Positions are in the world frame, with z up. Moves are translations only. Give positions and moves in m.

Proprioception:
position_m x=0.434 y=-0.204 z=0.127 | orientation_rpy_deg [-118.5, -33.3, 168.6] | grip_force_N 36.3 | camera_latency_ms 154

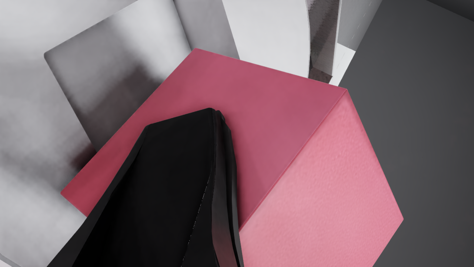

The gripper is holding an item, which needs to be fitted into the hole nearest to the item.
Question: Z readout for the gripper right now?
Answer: 0.127
